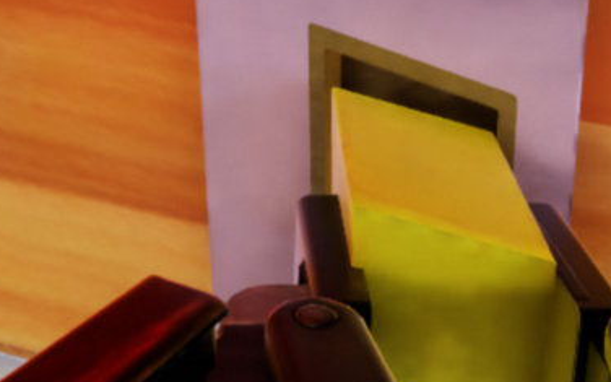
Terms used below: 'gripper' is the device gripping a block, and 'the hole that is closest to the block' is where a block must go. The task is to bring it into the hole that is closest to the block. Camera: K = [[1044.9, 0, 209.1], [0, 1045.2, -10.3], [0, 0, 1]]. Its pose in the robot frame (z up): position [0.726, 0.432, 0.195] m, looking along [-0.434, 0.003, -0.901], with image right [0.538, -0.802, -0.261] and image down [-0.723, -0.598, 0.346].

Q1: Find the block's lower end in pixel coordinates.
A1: (410, 210)
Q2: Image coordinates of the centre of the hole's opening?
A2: (408, 183)
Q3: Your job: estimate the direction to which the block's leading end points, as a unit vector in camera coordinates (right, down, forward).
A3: [0.04, -0.31, 0.95]
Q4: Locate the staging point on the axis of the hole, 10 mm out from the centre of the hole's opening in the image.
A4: (403, 213)
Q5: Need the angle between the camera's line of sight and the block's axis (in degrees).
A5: 30.8°
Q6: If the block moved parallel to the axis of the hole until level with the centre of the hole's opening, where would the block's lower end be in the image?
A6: (412, 198)
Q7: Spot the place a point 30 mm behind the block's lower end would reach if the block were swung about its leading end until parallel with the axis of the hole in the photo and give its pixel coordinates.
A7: (392, 319)
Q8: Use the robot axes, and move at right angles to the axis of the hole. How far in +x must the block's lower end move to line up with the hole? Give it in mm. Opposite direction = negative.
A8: 2
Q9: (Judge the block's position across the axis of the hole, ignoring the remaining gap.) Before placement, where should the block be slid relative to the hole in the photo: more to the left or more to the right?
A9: It should be slid more to the left.
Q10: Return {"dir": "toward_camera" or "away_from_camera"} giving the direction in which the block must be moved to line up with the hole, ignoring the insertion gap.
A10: {"dir": "toward_camera"}
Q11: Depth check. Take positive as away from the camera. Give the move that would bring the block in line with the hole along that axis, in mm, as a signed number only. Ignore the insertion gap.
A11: -3
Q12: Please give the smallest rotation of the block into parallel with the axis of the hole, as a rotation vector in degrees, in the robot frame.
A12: [-9, -10, 0]
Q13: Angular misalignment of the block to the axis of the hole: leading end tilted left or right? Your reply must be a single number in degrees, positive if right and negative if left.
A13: -12.4
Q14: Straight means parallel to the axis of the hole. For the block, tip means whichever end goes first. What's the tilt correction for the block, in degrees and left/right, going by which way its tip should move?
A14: 12.4° right
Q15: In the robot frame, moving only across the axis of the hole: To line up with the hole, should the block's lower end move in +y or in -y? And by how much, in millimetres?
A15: +y, 2 mm
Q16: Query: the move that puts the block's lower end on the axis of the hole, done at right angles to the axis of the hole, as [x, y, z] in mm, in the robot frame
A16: [1.9, 2.3, 0.0]
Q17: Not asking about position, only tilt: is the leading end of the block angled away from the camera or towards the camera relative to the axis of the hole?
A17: Away
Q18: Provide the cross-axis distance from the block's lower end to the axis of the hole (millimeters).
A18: 3 mm
